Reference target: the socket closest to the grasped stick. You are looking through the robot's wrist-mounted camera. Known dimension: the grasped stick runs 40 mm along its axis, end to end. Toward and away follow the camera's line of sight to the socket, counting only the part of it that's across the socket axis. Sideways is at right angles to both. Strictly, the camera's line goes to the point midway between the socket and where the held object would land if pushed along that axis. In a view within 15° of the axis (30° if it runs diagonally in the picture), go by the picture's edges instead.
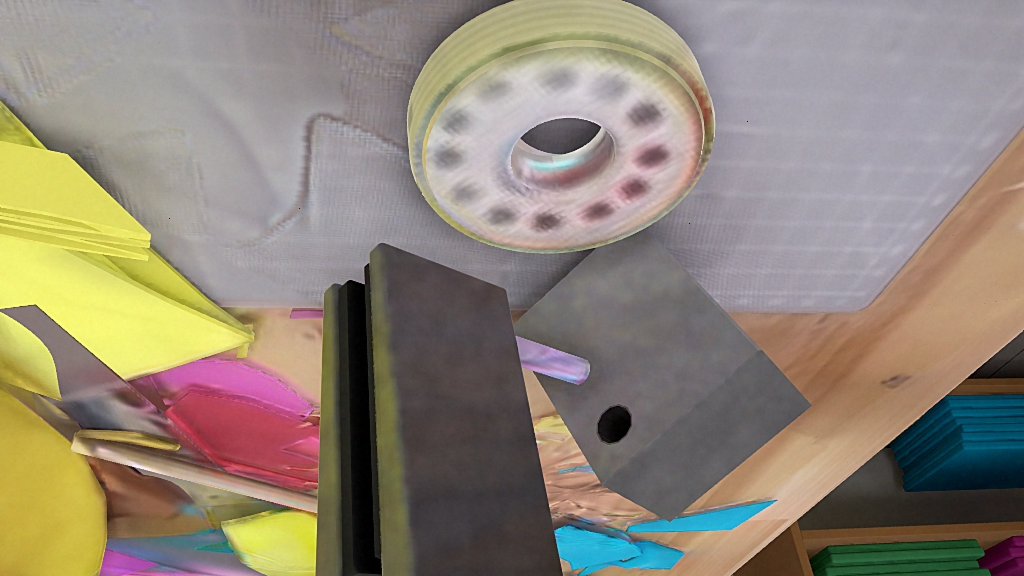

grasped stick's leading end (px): (580, 371)
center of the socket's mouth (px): (614, 424)
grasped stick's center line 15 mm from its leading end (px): (532, 355)
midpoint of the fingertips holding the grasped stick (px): (417, 293)
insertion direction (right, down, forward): [0.57, 0.44, 0.69]
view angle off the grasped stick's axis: 45.0°
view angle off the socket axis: 34.5°
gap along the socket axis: 5.8 mm
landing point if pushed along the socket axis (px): (593, 381)
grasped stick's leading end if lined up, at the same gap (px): (601, 415)
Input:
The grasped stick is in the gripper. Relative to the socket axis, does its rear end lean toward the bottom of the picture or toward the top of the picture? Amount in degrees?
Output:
down, 12.2°
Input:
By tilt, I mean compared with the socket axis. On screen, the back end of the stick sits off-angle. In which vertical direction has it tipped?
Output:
Down
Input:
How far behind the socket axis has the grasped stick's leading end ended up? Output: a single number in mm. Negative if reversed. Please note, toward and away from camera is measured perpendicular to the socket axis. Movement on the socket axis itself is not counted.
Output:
11.1
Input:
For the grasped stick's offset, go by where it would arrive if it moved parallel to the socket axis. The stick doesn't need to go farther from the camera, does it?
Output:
No, it doesn't.
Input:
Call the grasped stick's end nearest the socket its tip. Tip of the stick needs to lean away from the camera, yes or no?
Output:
Yes
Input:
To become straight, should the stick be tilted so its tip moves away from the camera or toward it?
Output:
It should be tilted so its tip moves away from the camera.
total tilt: 13.3°
